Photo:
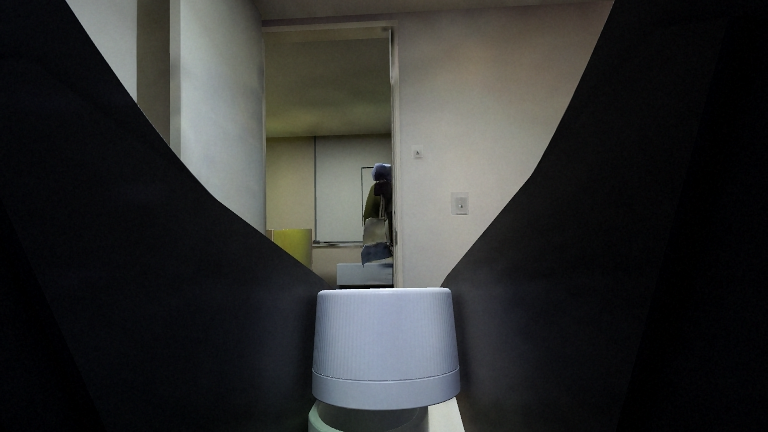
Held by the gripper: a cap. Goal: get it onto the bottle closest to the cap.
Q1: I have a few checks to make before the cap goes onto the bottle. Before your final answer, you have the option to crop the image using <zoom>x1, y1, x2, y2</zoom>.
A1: <zoom>260, 132, 560, 432</zoom>
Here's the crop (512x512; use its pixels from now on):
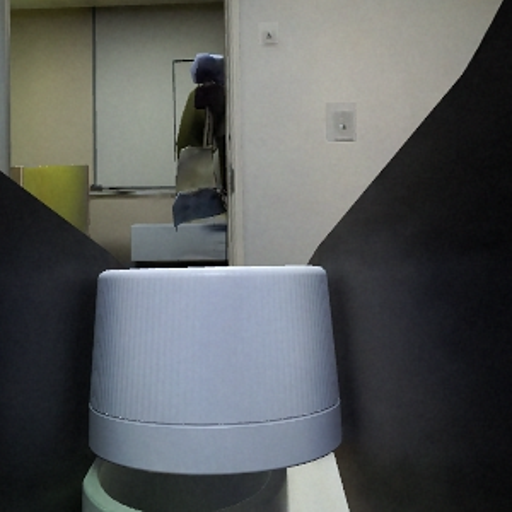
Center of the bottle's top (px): (185, 464)
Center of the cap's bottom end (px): (215, 436)
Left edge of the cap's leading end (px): (90, 440)
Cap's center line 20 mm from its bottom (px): (212, 272)
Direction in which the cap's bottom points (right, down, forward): [0.02, 0.98, -0.21]
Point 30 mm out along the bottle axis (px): (181, 222)
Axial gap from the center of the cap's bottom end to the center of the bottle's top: 3.3 mm
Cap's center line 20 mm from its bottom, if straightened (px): (212, 275)
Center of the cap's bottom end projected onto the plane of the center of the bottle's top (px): (215, 464)

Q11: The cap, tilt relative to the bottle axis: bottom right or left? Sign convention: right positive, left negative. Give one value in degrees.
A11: 0

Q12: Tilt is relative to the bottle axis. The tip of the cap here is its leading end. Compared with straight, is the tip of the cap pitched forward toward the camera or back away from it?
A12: The tip is pitched forward toward the camera.

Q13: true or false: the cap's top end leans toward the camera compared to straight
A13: false

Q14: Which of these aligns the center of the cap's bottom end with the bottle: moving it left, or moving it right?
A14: Left

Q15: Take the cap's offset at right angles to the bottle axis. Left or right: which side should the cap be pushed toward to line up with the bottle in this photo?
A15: left
